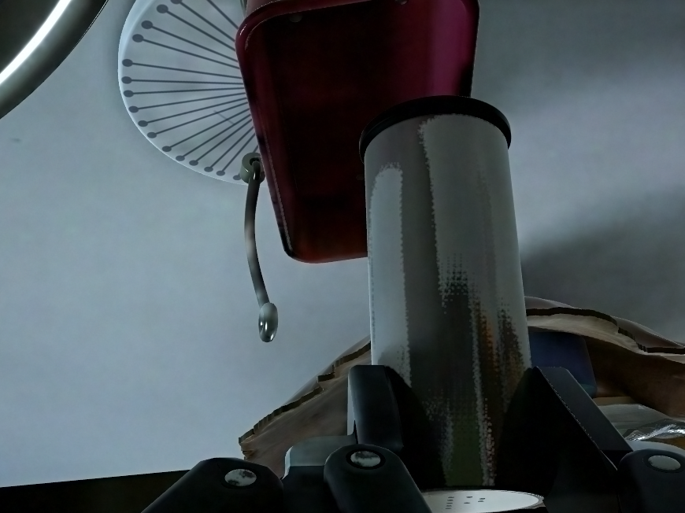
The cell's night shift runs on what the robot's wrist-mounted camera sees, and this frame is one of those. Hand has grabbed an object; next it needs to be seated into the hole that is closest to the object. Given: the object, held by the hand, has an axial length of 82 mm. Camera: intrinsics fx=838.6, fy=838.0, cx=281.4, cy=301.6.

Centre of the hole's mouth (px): [364, 153]
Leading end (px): [433, 138]
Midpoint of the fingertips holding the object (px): [453, 408]
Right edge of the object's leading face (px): [510, 129]
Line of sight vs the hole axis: 53 degrees
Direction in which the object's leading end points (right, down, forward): [0.01, -0.93, 0.37]
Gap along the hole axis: 6.9 mm
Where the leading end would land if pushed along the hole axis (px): [429, 115]
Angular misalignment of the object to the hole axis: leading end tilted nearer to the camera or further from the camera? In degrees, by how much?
4 degrees nearer
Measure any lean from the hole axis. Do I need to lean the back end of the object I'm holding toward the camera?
Yes.
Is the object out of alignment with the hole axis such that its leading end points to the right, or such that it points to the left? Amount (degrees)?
6 degrees right
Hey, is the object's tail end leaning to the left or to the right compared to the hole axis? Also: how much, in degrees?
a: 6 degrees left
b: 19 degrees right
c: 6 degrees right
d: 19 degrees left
a
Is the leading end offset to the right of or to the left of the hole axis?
Right
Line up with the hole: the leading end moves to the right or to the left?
Left
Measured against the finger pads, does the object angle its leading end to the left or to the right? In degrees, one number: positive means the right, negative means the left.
-1
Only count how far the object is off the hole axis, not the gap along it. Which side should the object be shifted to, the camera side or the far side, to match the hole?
The far side, 9.8 mm.
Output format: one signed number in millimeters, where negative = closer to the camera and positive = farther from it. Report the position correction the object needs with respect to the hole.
9.8
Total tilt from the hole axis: 7 degrees
